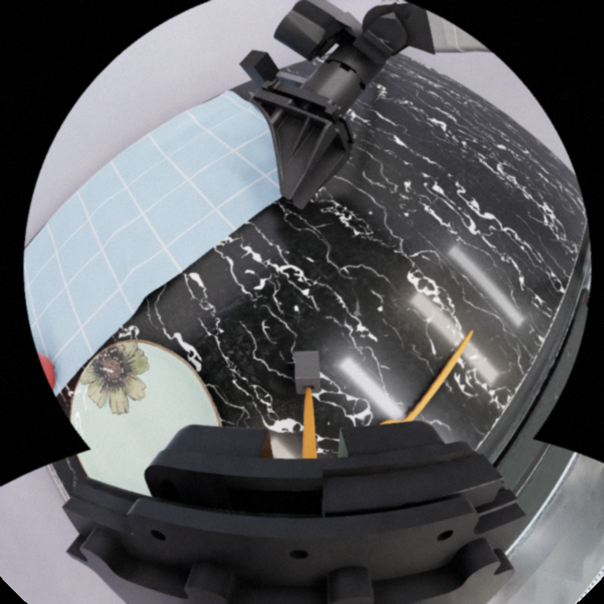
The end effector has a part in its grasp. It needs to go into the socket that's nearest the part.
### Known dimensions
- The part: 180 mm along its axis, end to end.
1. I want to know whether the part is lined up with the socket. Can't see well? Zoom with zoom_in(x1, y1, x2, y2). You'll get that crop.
zoom_in(260, 350, 360, 450)
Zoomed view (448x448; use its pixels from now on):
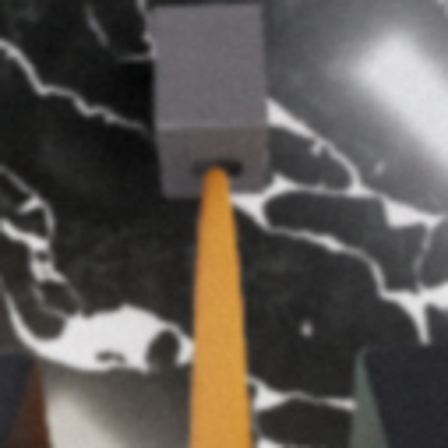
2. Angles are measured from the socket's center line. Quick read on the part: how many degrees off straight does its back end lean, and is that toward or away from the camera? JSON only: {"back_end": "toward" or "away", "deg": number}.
{"back_end": "toward", "deg": 24}
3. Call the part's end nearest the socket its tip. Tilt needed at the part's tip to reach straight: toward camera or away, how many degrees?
Toward, 24°
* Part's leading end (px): [215, 171]
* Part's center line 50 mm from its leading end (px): [219, 382]
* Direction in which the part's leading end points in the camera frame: [0.01, -0.42, 0.91]
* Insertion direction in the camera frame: [-0.02, -0.75, 0.66]
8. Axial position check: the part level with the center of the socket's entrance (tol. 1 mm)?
Yes
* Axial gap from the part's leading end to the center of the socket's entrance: 0.9 mm
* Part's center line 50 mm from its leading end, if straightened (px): [224, 434]
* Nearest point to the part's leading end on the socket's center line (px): [217, 174]
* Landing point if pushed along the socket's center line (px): [215, 166]
